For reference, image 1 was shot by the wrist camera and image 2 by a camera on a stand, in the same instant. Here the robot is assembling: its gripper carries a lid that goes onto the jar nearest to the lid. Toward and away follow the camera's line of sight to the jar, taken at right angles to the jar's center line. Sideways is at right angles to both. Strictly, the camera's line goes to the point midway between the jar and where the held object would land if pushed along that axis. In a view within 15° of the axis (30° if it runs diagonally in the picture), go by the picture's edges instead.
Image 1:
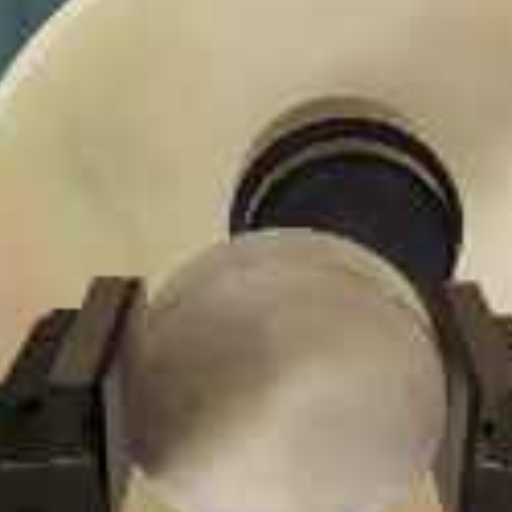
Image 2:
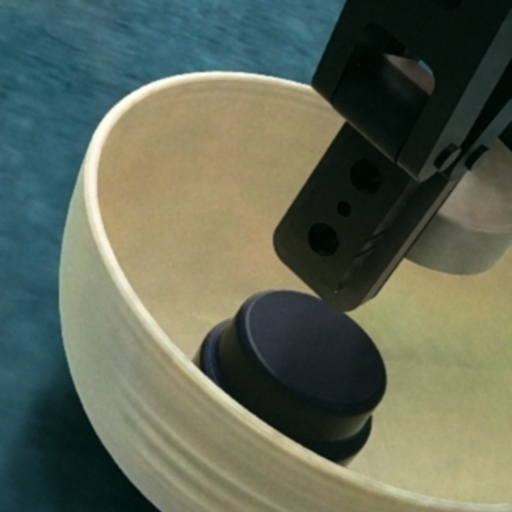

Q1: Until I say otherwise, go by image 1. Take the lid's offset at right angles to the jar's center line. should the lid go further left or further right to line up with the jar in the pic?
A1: further right
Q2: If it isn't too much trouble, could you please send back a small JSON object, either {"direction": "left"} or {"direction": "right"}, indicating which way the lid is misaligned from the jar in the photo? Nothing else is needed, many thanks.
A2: {"direction": "left"}
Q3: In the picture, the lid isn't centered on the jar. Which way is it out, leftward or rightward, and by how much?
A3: Leftward, 10.8 mm
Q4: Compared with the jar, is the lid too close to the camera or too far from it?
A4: Too far
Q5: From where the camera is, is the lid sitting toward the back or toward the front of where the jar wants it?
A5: back
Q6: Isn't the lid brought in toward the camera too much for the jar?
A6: No
